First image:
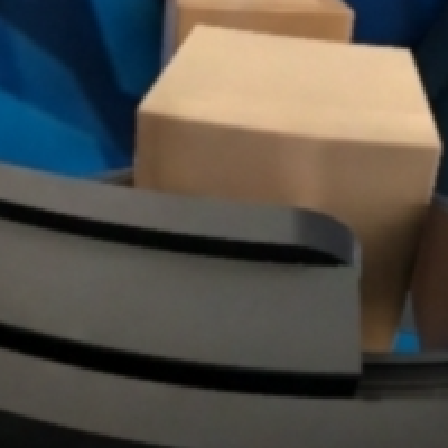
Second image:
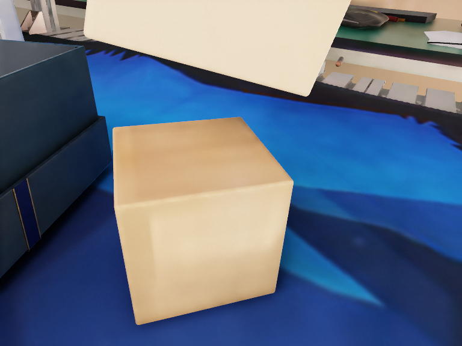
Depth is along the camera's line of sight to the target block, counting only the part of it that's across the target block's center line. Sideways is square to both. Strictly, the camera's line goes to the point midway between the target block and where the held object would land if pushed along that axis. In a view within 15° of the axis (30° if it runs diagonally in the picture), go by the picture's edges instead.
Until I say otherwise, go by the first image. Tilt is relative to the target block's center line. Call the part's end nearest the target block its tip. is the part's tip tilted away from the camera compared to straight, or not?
yes

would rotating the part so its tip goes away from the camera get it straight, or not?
no

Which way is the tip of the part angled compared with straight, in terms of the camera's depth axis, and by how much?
Away from the camera, 9°

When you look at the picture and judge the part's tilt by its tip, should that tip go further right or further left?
The tip should go further left.

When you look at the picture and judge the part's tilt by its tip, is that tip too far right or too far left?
The tip is too far right.

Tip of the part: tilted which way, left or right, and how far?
14° to the right

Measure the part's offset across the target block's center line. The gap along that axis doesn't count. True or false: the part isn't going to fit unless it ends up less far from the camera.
False

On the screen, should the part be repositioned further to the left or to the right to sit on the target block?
It should be repositioned further to the left.

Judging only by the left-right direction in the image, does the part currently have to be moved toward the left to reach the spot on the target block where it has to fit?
Yes
